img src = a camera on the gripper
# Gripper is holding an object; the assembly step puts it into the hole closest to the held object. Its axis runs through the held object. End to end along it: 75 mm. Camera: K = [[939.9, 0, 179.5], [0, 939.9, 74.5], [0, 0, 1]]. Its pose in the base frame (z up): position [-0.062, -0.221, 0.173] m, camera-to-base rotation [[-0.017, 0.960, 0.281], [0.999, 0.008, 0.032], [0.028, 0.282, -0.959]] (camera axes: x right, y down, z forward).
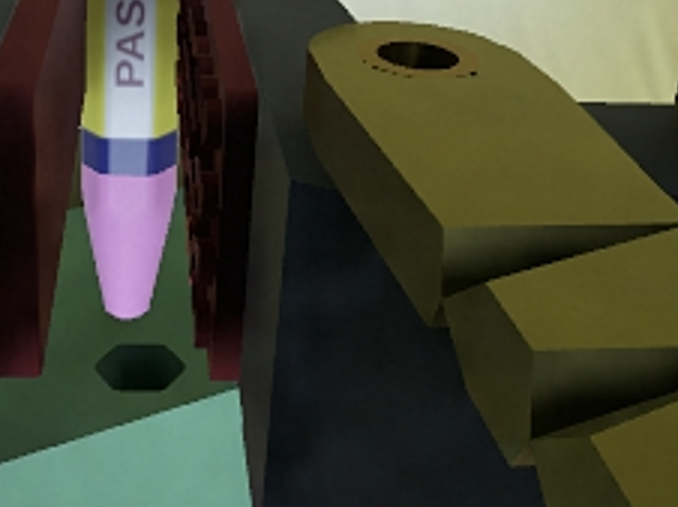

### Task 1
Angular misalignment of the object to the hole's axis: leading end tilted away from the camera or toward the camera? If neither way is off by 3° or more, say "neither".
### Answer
Toward
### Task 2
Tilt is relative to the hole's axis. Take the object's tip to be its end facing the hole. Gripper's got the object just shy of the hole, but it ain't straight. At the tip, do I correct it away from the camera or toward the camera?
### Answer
Away
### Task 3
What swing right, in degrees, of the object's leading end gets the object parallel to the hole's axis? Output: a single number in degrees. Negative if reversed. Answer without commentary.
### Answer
1
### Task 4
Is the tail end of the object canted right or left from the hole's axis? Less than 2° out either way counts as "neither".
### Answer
neither
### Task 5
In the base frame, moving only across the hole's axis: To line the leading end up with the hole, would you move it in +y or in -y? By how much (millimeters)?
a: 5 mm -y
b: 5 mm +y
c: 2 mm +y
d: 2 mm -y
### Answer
c
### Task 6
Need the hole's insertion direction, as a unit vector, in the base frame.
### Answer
[1.00, 0.00, 0.00]
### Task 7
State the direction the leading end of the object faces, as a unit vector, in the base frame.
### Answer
[1.00, -0.01, 0.08]
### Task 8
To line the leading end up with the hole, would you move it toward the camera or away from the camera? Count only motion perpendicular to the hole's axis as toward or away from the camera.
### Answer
Away
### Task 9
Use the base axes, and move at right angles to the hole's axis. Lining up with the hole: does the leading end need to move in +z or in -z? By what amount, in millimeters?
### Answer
-z, 7 mm
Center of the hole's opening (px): [140, 366]
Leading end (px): [126, 312]
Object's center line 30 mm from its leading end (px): [130, 76]
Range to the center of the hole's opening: 13.4 cm
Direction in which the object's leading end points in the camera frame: [-0.03, 0.98, 0.21]
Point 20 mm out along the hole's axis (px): [140, 232]
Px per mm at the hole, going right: 7.4
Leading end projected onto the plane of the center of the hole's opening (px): [126, 398]
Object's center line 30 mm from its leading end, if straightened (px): [127, 81]
